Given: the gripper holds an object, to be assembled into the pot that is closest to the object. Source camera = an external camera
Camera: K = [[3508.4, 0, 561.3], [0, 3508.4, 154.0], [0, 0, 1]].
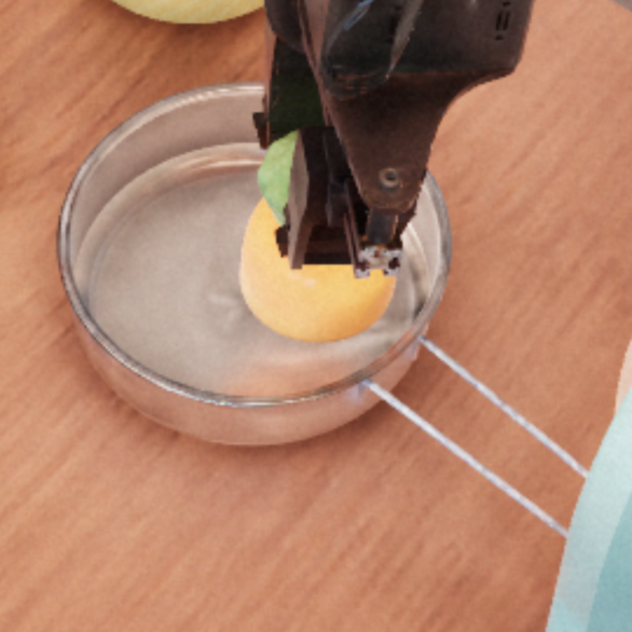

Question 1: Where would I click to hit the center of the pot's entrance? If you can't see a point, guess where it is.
(255, 237)

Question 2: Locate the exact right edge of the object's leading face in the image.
(395, 287)

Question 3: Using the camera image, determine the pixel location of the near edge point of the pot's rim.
(243, 395)

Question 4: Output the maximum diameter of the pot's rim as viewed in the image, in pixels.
372

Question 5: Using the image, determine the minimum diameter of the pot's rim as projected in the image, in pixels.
305

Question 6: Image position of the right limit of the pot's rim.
(443, 249)

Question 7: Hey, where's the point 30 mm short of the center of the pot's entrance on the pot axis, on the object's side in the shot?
(260, 166)

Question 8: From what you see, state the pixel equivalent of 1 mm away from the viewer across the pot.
3.3

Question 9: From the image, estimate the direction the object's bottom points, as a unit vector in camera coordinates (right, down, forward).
[-0.14, 0.61, 0.78]

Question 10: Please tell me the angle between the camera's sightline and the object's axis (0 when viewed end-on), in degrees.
36

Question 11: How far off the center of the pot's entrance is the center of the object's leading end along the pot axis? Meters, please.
0.0058 m

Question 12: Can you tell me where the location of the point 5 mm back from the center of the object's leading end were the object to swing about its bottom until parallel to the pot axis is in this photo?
(318, 269)

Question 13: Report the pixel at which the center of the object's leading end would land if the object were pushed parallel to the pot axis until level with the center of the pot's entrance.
(316, 294)

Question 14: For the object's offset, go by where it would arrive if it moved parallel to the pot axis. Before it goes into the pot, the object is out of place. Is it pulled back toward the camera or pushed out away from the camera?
Pulled back

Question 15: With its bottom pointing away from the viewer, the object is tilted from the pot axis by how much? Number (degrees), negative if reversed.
-1
